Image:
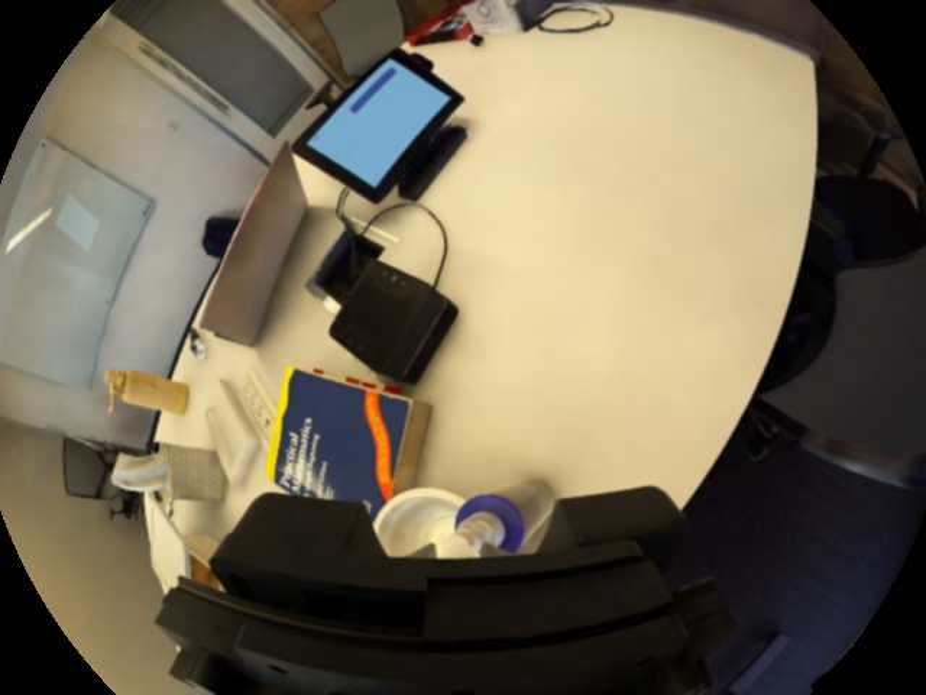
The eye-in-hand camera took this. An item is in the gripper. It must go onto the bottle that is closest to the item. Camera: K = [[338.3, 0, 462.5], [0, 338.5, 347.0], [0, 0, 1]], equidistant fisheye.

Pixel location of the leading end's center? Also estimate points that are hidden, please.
(459, 563)
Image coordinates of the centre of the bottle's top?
(456, 548)
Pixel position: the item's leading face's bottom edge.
(459, 583)
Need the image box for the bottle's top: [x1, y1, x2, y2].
[442, 534, 470, 562]
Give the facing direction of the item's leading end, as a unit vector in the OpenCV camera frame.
[-0.01, 0.43, 0.90]
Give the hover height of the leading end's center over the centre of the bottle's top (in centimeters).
1.75 cm
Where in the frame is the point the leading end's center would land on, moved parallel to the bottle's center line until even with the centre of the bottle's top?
(472, 554)
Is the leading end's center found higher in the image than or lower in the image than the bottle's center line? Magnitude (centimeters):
lower, 0.21 cm
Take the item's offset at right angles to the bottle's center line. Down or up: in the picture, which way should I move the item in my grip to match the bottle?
up
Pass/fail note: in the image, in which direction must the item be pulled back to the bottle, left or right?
Left
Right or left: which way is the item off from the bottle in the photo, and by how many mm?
Right, 10.0 mm
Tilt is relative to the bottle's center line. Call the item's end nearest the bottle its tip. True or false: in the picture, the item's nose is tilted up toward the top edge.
False
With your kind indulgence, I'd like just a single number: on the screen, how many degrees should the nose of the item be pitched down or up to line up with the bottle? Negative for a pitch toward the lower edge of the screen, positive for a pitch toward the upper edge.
+9°
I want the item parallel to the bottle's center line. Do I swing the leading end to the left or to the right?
right
